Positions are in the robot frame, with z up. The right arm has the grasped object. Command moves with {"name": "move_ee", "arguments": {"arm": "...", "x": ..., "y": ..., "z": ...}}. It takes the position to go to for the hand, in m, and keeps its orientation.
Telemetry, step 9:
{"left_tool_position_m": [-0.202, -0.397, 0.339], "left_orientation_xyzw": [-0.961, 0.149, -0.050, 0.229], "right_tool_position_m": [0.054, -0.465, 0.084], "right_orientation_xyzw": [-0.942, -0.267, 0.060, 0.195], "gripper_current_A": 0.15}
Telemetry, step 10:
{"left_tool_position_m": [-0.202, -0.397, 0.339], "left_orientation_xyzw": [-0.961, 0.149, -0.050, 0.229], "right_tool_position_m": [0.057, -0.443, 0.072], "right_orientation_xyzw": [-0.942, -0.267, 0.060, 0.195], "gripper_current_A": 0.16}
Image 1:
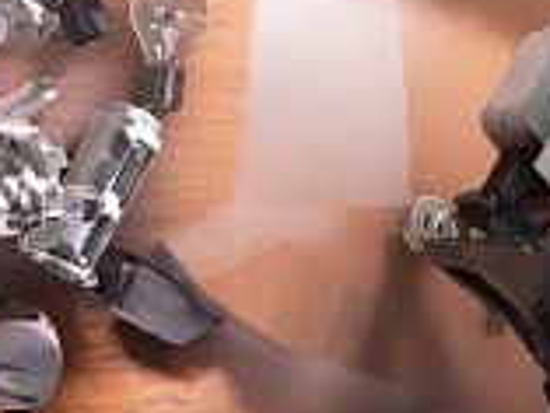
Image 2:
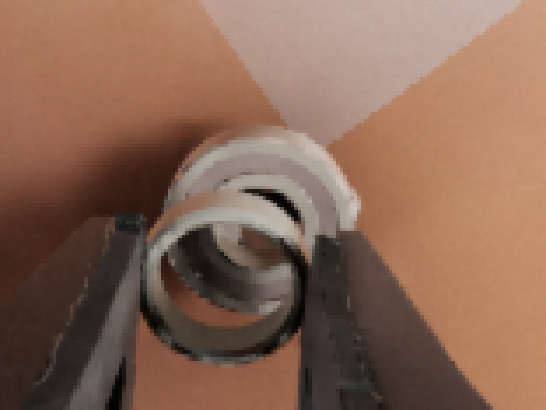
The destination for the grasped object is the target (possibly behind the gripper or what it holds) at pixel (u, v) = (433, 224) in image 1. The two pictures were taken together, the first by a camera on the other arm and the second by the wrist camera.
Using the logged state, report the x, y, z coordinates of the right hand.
[0.057, -0.443, 0.072]
